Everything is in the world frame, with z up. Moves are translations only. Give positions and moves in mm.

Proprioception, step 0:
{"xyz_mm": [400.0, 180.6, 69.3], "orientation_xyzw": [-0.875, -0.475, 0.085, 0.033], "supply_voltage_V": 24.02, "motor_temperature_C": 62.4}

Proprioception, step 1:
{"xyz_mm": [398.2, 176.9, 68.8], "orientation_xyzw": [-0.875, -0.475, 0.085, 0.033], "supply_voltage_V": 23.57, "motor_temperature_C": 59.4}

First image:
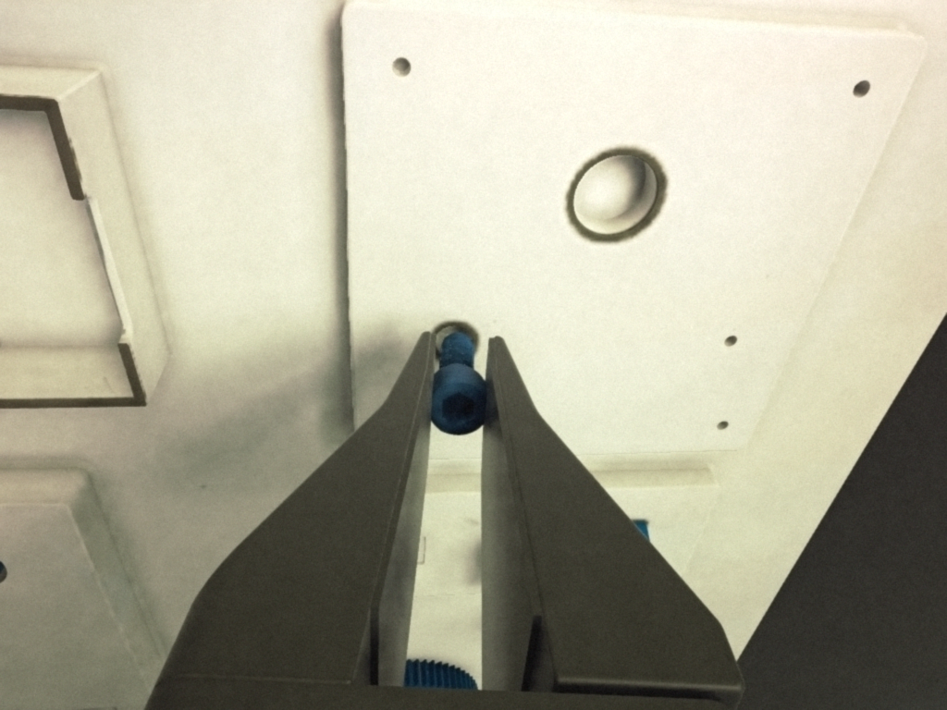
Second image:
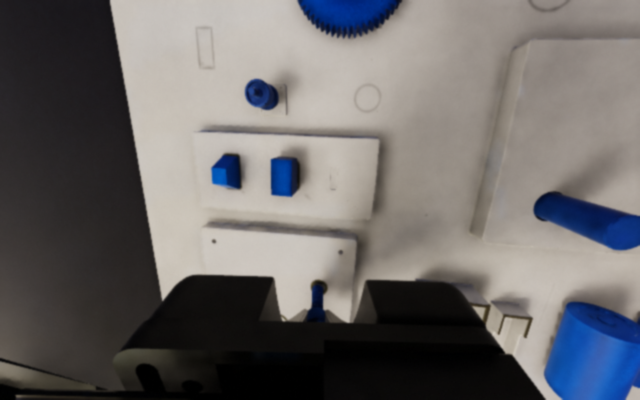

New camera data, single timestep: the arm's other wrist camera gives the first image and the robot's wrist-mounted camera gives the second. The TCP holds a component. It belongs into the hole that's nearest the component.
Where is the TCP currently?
[398.2, 176.9, 68.8]
